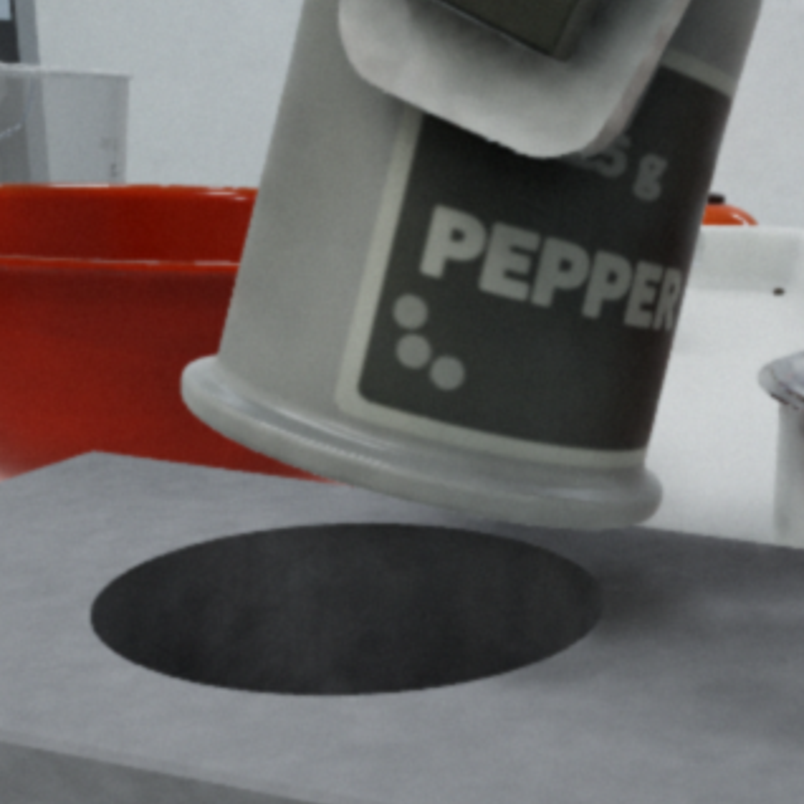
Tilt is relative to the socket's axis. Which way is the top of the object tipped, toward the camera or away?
away

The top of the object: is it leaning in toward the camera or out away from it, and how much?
Out away from the camera, 2 degrees

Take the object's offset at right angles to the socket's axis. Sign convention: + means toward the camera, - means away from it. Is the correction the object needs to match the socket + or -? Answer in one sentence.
The correction is +.

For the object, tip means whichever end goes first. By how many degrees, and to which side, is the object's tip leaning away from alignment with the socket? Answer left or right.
14 degrees, left

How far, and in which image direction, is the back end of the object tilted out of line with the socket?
14° to the right

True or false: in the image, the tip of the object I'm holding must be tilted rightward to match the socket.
True

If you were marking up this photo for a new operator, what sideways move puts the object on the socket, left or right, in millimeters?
Left, 6.9 mm

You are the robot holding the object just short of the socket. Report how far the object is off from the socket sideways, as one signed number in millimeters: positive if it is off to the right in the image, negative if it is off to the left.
+6.9 mm
